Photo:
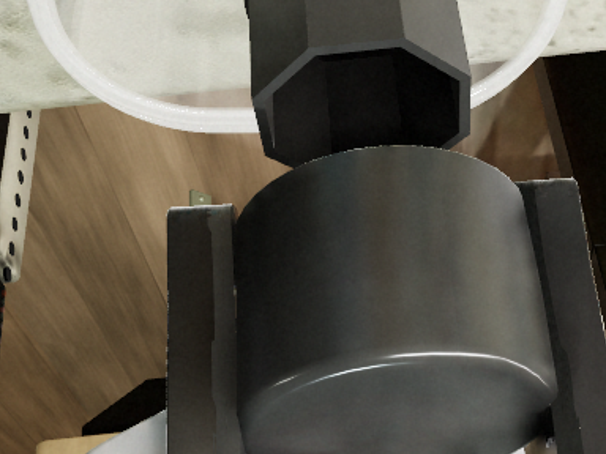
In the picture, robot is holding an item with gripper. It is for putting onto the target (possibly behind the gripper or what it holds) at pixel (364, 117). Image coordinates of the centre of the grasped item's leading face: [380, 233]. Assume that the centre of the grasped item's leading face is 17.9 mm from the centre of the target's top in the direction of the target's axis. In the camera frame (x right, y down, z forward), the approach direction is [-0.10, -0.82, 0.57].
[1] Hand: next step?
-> It's lined up and straight, so guide it straight on.
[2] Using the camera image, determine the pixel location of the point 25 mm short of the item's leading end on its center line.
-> [399, 433]
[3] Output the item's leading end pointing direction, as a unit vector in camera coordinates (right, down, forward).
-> [-0.09, -0.82, 0.56]
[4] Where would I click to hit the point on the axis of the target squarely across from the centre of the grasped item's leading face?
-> [377, 233]
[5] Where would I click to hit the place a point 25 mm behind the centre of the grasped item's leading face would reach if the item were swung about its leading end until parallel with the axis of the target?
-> [402, 432]
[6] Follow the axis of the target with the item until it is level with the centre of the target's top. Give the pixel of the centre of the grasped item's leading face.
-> [367, 117]
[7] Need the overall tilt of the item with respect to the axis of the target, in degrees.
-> 1°
